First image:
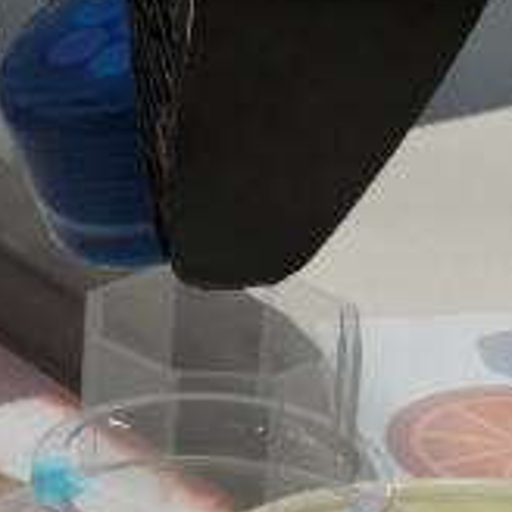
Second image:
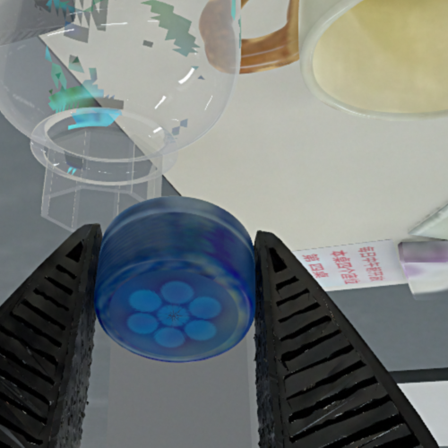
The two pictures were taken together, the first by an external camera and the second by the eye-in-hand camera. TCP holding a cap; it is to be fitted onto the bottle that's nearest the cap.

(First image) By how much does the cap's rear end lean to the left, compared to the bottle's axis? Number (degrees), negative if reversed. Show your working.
Leading end at (212, 170)
10 mm back along its center line: (172, 79)
If it were straight, that would be at (218, 67)
The difference has a component of 45.5 px to the left
At about 11.22 px/mm, that's 45.5 / 11.22 = 4.1 mm
Its rear end leans asin(4.1 / 10) = 24° that way, so its leading end points to the right
So: 24
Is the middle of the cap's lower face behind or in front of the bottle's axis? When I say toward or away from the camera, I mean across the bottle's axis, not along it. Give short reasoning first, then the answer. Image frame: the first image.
The first image: leading end at (212, 170), bottle at (222, 320)
The second image: leading end at (176, 253), bottle at (99, 213)
Let g be the gap along the axis, d the offset away from the first image's camera, and s the offset to the right in the first image
s ≈ -1.7 mm
In the first image it looks 13.6 mm out along the axis: 0.91 g + 0.41 d = 13.6
In the second image it looks 16.5 mm across the axis (right is positive): 0.99 d - 0.12 s = 16.5
Solving: g = 7.5 mm, d = 16.5 mm
So: behind
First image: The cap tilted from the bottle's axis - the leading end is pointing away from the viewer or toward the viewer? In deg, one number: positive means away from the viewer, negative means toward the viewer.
8
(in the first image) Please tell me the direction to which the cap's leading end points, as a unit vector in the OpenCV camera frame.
[0.29, 0.80, 0.52]
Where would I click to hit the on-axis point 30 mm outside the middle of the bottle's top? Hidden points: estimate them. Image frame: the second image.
(87, 358)
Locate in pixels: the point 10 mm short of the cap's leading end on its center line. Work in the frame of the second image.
(174, 289)
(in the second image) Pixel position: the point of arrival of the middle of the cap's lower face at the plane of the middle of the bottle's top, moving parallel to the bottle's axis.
(177, 219)
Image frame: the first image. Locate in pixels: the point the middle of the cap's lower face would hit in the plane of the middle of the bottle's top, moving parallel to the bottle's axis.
(208, 246)
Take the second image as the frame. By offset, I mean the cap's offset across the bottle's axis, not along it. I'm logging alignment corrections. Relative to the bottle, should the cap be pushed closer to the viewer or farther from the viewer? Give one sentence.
It should be pushed closer to the viewer.
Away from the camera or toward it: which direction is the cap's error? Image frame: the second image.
Away from the camera.
